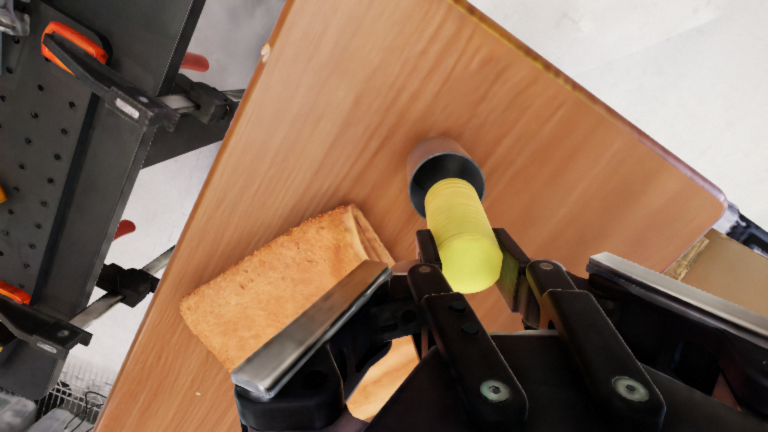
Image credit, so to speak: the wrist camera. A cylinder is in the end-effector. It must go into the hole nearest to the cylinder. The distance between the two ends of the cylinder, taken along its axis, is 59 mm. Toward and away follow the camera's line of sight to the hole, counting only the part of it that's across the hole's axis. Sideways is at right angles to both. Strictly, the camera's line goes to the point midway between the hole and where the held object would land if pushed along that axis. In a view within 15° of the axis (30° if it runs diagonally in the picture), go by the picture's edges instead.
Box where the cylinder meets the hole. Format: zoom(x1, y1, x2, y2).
zoom(370, 120, 550, 300)
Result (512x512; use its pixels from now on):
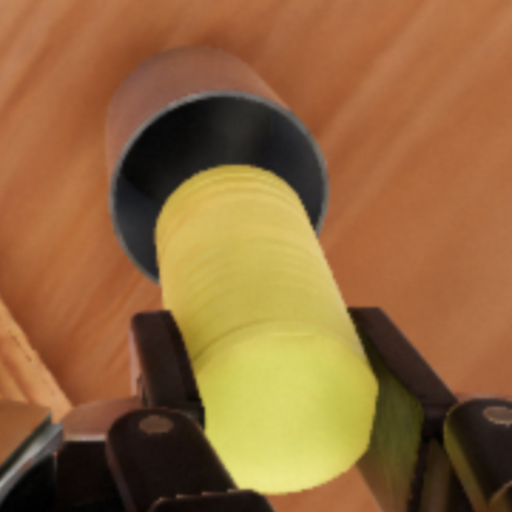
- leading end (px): [230, 233]
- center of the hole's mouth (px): [218, 199]
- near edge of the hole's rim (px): [179, 105]
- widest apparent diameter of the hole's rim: 211 px
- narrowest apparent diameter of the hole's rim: 196 px
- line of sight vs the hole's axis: 18.4°
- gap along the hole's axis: 4.8 mm
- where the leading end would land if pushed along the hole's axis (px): [227, 225]
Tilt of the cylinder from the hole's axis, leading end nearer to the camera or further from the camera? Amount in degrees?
7.9° nearer
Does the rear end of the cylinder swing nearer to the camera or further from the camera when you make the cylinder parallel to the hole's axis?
nearer
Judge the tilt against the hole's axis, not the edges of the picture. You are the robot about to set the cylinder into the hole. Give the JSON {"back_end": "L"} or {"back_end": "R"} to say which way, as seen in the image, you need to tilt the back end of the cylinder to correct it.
{"back_end": "R"}
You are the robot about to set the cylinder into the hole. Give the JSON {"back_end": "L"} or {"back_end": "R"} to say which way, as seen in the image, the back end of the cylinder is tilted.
{"back_end": "L"}
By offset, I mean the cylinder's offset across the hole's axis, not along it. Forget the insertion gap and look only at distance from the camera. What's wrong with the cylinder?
Too far from the camera.
